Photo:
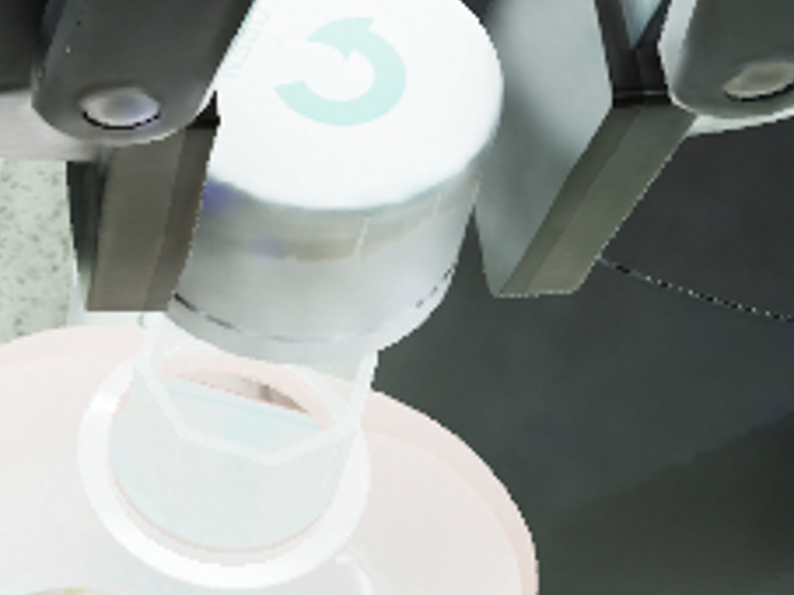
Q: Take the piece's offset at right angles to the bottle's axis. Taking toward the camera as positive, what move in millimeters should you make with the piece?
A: -1.6 mm
